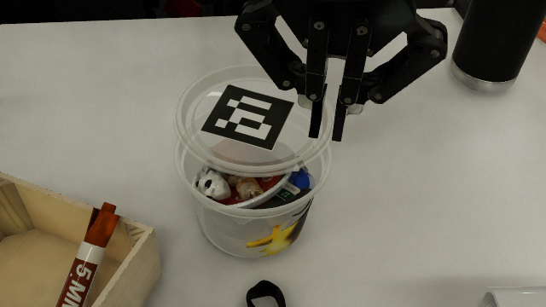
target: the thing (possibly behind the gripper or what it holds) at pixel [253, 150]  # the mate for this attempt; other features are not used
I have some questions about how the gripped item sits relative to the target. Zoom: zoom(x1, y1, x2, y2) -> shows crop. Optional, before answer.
zoom(90, 0, 370, 280)
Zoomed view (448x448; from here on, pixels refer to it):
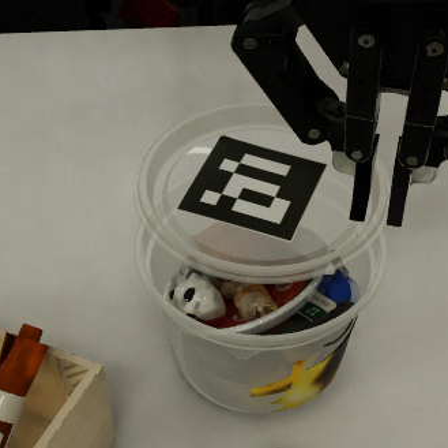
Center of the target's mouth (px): (262, 240)
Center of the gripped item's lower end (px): (263, 194)
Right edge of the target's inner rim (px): (381, 244)
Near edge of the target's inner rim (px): (258, 335)
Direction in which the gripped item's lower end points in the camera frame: [-0.06, 0.68, 0.73]
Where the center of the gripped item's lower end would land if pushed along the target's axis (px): (262, 205)
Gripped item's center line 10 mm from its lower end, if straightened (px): (263, 178)

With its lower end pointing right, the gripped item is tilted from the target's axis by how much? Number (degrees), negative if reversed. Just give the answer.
0

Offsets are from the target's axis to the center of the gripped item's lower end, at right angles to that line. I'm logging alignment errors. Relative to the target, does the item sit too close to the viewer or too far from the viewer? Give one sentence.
It sits too far from the viewer.

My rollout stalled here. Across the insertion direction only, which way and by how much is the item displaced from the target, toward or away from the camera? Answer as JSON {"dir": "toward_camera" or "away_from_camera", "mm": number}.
{"dir": "away_from_camera", "mm": 23.6}

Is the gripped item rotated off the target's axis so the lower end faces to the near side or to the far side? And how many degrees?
Far side, 1 degree

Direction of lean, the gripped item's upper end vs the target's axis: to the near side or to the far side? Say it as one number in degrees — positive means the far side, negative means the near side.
-1
